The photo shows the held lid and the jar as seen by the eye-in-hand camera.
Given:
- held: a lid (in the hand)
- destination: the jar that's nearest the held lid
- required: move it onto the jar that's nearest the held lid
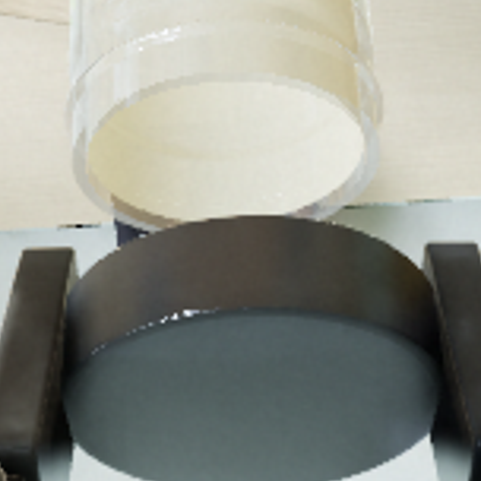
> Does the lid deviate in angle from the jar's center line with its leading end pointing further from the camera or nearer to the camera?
Further
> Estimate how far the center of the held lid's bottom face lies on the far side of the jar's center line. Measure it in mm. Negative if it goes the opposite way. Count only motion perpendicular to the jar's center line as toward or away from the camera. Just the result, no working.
-0.5
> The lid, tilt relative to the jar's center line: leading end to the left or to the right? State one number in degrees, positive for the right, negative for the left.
0.6
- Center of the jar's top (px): [226, 166]
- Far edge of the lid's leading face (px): [253, 416]
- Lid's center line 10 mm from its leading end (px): [252, 393]
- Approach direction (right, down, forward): [-0.05, -0.87, 0.49]
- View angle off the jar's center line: 57.5°
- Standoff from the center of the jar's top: 26.4 mm
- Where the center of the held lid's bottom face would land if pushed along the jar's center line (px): [240, 163]
